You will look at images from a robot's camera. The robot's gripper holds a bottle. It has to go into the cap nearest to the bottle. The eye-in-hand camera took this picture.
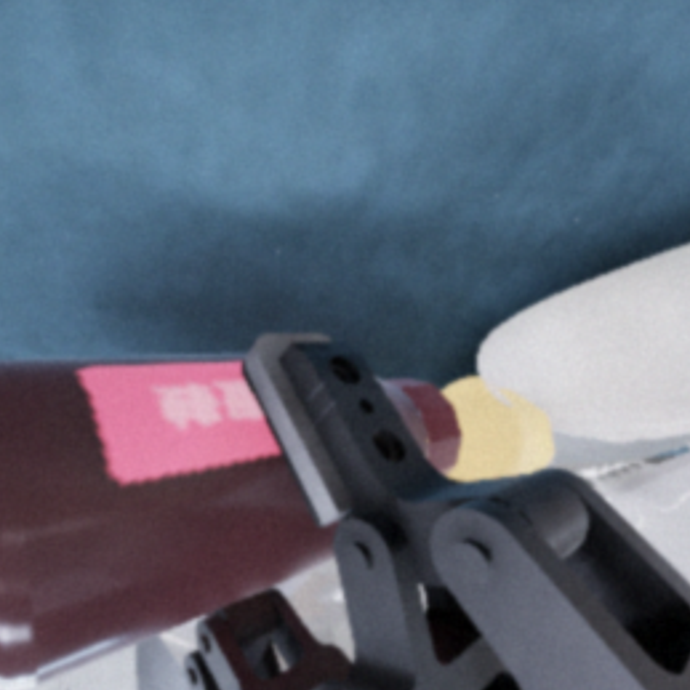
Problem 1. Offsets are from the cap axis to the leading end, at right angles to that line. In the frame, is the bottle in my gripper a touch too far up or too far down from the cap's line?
down
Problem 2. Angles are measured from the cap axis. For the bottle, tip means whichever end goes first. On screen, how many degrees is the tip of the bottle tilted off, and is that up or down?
13.4°, up
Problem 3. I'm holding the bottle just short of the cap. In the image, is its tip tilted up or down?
Up
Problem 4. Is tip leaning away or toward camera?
away
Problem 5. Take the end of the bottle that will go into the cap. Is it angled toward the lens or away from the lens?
Away from the lens
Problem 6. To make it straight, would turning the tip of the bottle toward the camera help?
Yes
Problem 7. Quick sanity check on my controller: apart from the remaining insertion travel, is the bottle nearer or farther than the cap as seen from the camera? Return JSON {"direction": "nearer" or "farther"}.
{"direction": "farther"}
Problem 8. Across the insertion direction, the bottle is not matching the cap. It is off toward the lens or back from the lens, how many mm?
Back from the lens, 7.2 mm.
